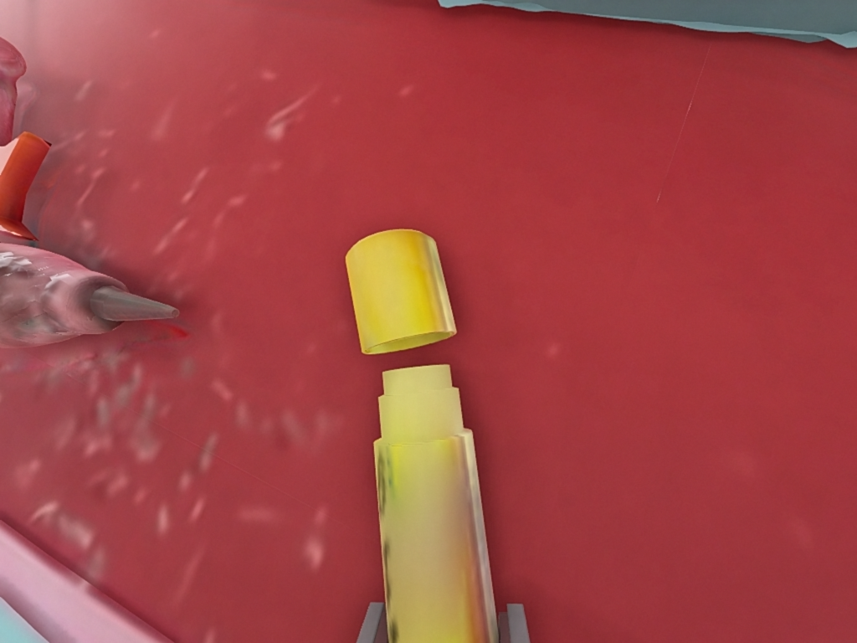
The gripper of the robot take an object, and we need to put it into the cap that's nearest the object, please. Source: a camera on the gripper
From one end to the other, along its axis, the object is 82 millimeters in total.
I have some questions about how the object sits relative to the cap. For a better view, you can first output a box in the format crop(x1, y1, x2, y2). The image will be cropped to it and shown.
crop(250, 243, 650, 643)
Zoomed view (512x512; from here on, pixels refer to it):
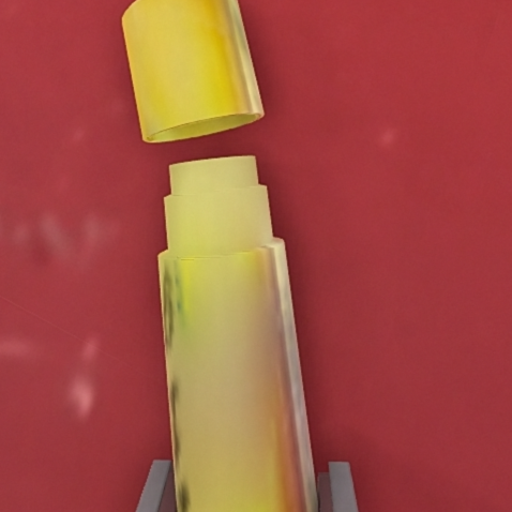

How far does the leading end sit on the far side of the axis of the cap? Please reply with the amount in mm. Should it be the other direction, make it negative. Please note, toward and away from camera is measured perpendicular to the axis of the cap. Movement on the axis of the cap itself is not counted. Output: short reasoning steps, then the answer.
Leading end at (212, 161), cap at (204, 128)
Gap along the axis ≈ 6.6 mm
Pushed straight in, it lands at (205, 129)
Its miss has a component of 1.4 px away from the camera
Scale that way ≈ 0.64 px/mm
Offset = 1.4 / 0.64 = 2.2 mm
Answer: 2.2

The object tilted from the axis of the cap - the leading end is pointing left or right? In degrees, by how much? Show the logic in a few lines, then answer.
Leading end at (212, 161)
50 mm back along its center line: (241, 443)
If it were straight, that would be at (270, 437)
The difference has a component of 29.2 px left
At about 5.65 px/mm, that's 29.2 / 5.65 = 5.2 mm
Its tail end leans asin(5.2 / 50) = 6° that way, so its leading end points right
Answer: 6° right
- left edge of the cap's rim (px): (151, 139)
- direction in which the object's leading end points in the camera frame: [-0.11, -0.98, 0.19]
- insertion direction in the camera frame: [-0.21, -0.96, 0.18]
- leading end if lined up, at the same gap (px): (211, 160)
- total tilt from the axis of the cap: 6°
